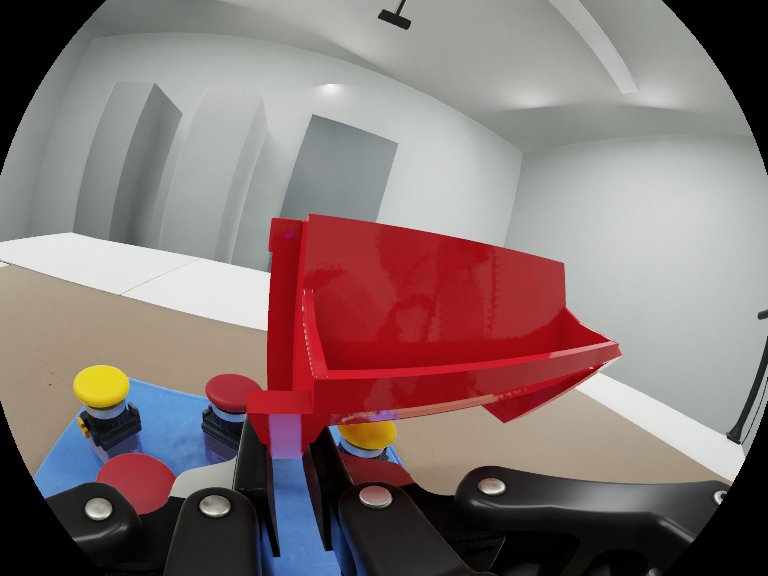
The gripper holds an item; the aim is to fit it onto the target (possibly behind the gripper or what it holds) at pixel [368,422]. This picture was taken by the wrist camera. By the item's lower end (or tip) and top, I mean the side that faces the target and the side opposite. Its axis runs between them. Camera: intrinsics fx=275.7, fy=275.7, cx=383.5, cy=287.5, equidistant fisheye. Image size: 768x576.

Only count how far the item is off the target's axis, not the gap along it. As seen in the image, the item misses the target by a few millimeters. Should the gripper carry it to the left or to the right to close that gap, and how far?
To the right, 10 mm
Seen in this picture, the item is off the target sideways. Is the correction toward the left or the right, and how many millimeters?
Toward the right, 10 mm
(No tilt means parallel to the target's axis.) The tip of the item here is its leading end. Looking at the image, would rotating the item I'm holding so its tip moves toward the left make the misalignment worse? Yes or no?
No
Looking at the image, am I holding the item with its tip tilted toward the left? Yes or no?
No
